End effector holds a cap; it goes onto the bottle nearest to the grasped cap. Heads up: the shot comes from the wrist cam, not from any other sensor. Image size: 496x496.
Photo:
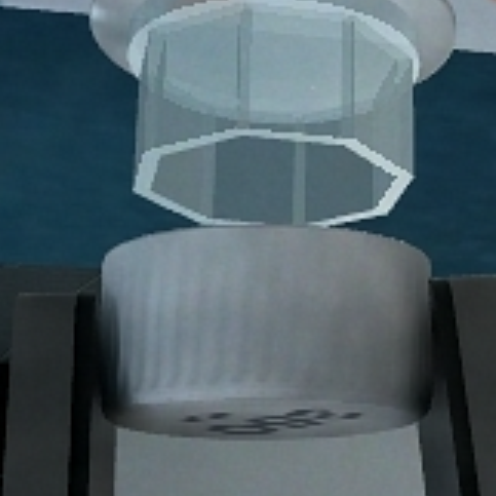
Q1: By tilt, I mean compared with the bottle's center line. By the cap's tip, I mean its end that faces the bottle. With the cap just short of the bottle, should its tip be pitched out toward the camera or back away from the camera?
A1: Back away from the camera

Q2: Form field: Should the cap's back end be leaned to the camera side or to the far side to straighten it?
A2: The back end should be leaned 5° to the camera side.

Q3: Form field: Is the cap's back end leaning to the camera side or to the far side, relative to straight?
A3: The back end leans 5° to the far side.

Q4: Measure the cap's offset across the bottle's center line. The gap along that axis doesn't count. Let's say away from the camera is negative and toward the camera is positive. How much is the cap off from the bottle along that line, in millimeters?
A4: -10 mm

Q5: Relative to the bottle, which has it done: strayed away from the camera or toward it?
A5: away

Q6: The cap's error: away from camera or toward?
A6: Away from the camera.
